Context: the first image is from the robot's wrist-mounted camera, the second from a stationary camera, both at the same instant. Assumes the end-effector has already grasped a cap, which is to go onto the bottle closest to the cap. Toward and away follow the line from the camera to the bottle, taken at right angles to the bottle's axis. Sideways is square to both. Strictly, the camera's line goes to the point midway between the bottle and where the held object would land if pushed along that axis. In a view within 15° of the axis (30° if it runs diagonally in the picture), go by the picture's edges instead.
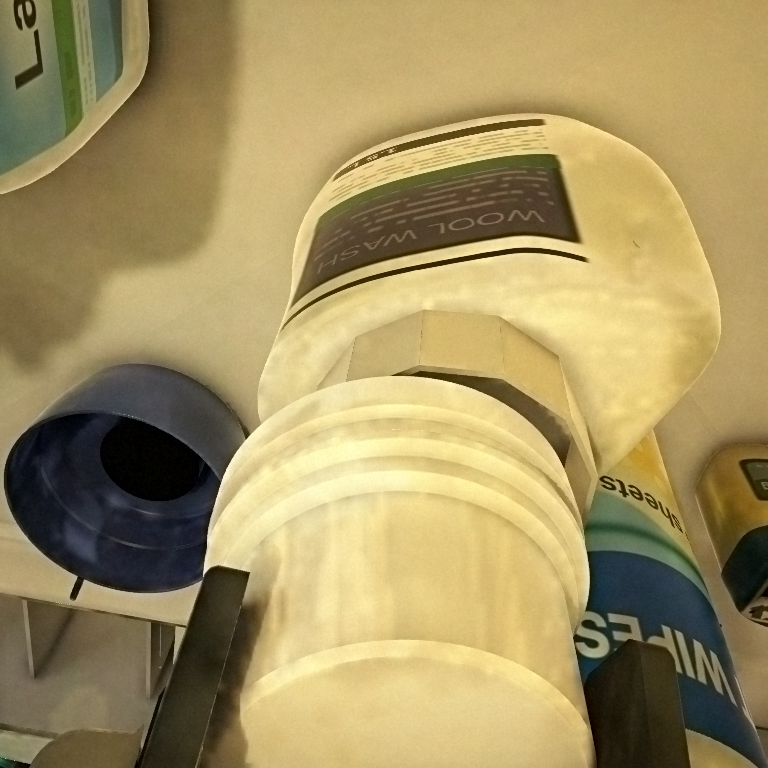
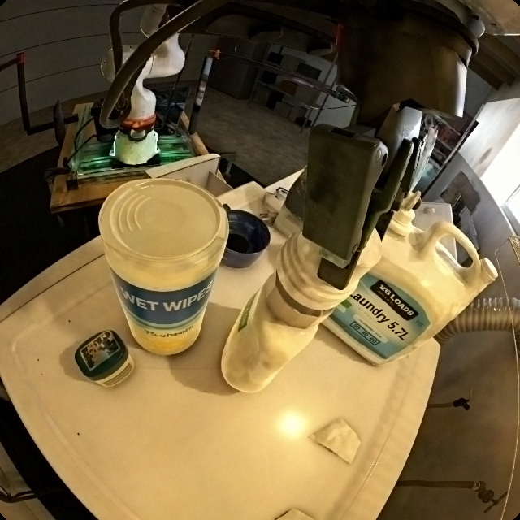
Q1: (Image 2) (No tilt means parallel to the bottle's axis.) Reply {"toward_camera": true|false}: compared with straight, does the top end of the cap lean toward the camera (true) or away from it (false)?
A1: {"toward_camera": true}
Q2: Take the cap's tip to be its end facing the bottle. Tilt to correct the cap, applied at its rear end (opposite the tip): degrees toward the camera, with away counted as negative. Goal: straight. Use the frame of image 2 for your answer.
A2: -4°
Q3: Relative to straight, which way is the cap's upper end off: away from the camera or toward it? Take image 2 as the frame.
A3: Its upper end is off toward the camera.
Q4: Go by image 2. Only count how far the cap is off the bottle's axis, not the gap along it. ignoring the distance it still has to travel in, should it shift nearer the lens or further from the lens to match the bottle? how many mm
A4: nearer the lens, 10.0 mm
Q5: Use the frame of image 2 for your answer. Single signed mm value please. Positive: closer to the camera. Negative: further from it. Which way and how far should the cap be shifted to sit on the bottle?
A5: 10.0
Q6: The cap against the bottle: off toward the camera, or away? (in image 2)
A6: away
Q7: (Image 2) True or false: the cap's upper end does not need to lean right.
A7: true
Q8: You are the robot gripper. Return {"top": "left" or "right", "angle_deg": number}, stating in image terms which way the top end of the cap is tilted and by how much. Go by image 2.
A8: {"top": "right", "angle_deg": 3}
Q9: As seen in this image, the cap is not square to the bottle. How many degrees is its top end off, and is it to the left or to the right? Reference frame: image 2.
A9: 3 degrees, to the right
